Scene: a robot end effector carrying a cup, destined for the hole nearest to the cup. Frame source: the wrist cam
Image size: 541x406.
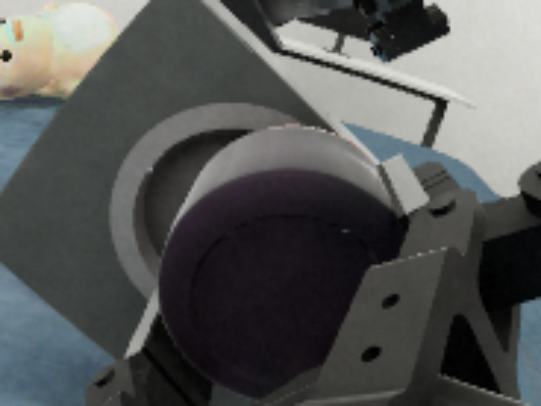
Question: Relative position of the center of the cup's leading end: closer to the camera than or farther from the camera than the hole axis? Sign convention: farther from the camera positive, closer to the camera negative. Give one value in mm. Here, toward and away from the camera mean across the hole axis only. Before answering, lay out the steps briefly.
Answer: Leading end at (293, 228), hole at (232, 229)
Gap along the axis ≈ 9.4 mm
Pushed straight in, it lands at (294, 216)
Its miss has a component of 24.3 px closer to the camera
Scale that way ≈ 3.19 px/mm
Offset = 24.3 / 3.19 = 7.6 mm
=> -7.6
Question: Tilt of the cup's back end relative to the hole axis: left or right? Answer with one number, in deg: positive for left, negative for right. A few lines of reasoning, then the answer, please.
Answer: Leading end at (293, 228)
30 mm back along its center line: (291, 279)
If it were straight, that would be at (291, 278)
The difference has a component of 0.5 px right
At about 4.45 px/mm, that's 0.5 / 4.45 = 0.1 mm
Its back end leans asin(0.1 / 30) = 0° that way
=> 0
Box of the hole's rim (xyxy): [133, 128, 336, 316]
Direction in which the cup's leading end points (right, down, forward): [-0.03, -0.43, 0.90]
